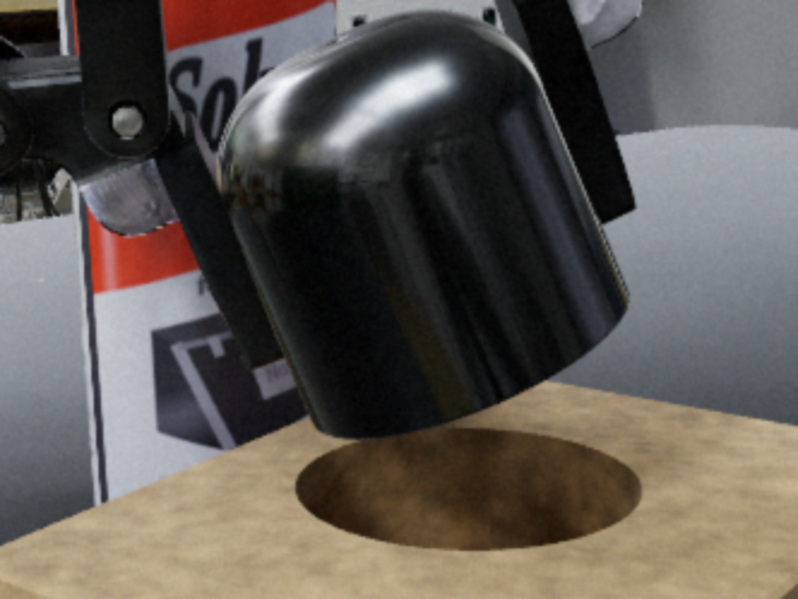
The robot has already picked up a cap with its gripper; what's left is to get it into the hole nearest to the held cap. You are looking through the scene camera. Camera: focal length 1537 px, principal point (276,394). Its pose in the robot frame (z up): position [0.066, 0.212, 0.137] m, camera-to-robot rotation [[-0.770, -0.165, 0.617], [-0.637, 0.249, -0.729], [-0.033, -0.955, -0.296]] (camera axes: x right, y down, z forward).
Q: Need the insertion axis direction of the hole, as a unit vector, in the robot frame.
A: [0.00, 0.00, -1.00]
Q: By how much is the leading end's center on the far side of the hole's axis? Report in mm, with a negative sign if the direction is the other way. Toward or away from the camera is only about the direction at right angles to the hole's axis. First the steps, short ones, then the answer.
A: Leading end at (467,354), hole at (466,483)
Gap along the axis ≈ 21.7 mm
Pushed straight in, it lands at (466,484)
Its miss has a component of 1.0 px toward the camera
Scale that way ≈ 2.2 px/mm
Offset = 1.0 / 2.2 = 0.5 mm
=> -0.5
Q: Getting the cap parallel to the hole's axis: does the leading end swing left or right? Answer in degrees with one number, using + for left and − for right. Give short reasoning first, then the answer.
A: Leading end at (467,354)
50 mm back along its center line: (340,56)
If it were straight, that would be at (468,26)
The difference has a component of 126.9 px left
At about 6.82 px/mm, that's 126.9 / 6.82 = 18.6 mm
Its upper end leans asin(18.6 / 50) = 22° that way, so its leading end points right
=> 22
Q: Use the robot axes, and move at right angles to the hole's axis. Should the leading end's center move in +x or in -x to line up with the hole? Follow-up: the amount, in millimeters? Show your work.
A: Move right ≈ 0.0 mm, along [-0.84, -0.54, 0.00]
Move away from the camera ≈ 0.5 mm, along [0.54, -0.84, 0.00]
x: 0.0 × -0.84 + 0.5 × 0.54 = 0.3 mm
=> 0.3 mm +x
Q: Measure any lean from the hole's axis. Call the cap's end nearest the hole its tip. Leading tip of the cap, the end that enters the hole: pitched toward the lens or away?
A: Away
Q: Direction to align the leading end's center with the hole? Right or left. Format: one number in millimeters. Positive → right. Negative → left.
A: 0.0
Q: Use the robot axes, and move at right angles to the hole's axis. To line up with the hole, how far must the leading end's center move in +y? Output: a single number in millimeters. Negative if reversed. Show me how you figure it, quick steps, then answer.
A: Move right ≈ 0.0 mm, along [-0.84, -0.54, 0.00]
Move away from the camera ≈ 0.5 mm, along [0.54, -0.84, 0.00]
y: 0.0 × -0.54 + 0.5 × -0.84 = -0.4 mm
=> -0.4
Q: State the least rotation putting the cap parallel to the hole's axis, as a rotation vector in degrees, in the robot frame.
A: [15, -16, 0]
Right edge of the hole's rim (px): (641,484)
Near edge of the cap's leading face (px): (471,415)
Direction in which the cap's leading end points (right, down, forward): [0.41, 0.87, 0.29]
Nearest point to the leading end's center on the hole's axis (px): (466,353)
